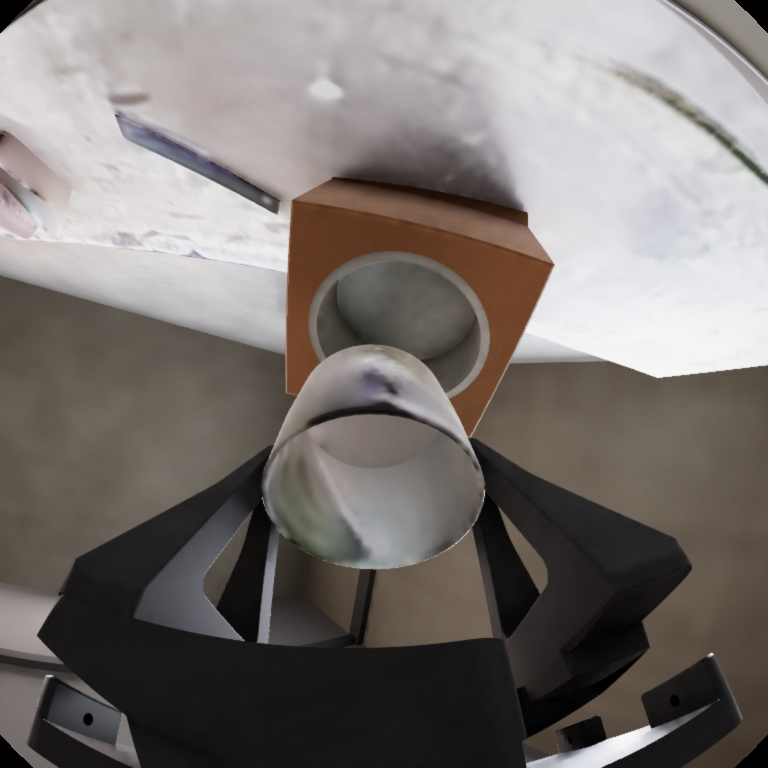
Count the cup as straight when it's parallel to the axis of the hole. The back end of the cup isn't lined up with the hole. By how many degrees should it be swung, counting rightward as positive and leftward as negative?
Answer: -8°

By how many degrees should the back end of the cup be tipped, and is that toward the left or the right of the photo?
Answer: 8°, toward the left.

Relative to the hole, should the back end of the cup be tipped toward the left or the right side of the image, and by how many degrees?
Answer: Toward the left side, 8 degrees

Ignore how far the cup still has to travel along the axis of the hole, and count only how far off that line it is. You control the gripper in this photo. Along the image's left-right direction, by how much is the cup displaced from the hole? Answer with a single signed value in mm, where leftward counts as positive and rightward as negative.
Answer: +2.9 mm

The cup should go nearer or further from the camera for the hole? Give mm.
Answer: Nearer, 22.8 mm.

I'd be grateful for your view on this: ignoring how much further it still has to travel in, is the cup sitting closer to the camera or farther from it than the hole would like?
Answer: farther

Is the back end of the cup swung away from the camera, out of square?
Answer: No

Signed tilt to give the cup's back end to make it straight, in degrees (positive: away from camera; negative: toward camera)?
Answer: +16°

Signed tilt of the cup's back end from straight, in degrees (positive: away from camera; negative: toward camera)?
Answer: -16°
